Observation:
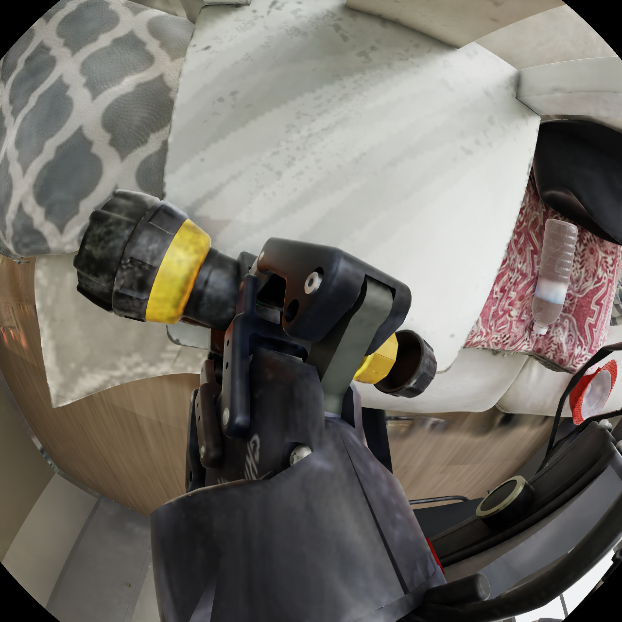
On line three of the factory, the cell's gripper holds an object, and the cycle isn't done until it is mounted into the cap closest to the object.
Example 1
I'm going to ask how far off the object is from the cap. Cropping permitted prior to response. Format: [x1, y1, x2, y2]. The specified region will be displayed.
[150, 140, 450, 440]
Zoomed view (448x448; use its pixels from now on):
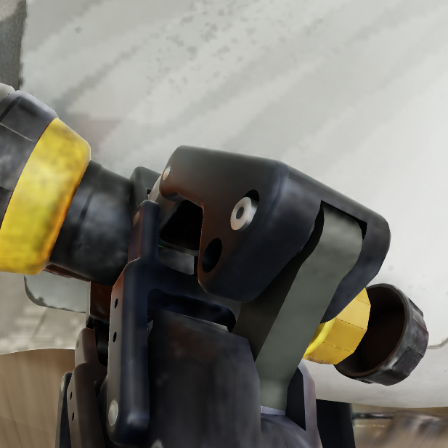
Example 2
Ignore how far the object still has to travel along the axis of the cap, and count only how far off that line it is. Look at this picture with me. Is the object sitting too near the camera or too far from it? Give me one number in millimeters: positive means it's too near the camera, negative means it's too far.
-7.6 mm
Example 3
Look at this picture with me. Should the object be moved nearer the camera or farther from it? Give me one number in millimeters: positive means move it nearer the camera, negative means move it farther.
+7.6 mm
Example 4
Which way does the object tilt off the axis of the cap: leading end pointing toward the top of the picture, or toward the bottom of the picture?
up
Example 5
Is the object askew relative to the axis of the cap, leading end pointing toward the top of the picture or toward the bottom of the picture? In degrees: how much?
up, 7°
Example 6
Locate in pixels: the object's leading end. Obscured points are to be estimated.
(336, 320)
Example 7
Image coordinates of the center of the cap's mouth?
(366, 328)
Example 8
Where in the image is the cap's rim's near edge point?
(396, 346)
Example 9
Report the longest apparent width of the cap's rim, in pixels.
93 px
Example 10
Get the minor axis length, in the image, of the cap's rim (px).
64 px
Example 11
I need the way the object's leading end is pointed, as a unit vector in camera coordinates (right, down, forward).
[0.84, 0.36, 0.41]
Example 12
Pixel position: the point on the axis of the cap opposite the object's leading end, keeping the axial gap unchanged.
(349, 318)
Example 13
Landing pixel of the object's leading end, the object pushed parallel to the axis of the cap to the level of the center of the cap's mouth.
(353, 330)
